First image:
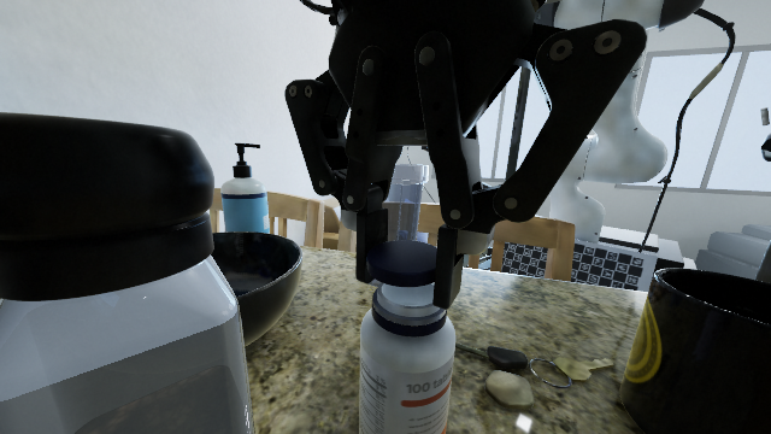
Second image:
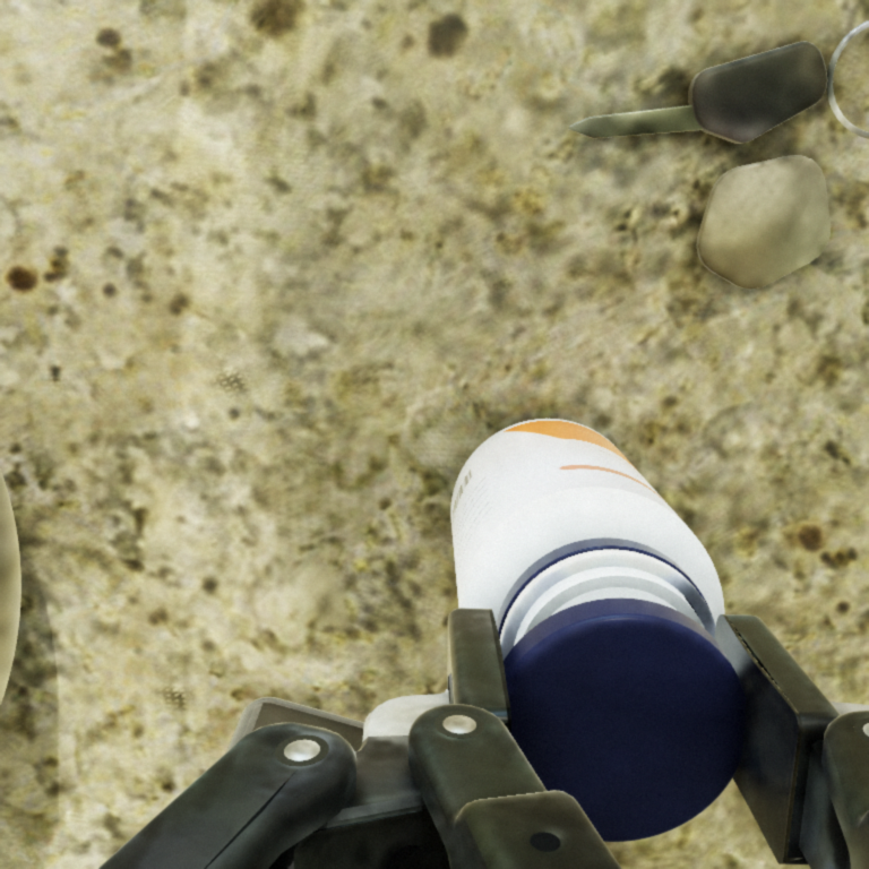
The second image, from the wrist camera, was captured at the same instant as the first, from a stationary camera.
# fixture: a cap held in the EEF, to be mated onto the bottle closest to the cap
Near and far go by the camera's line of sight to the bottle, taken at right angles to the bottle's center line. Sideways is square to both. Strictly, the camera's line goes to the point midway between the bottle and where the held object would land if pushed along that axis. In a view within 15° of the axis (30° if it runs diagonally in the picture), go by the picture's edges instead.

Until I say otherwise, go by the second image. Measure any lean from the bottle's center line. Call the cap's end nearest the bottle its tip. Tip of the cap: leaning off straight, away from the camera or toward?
Toward
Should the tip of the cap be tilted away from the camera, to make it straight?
Yes
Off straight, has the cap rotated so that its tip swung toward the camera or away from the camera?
Toward the camera
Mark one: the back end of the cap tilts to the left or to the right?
left
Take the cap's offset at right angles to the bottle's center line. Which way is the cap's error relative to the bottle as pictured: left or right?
Left
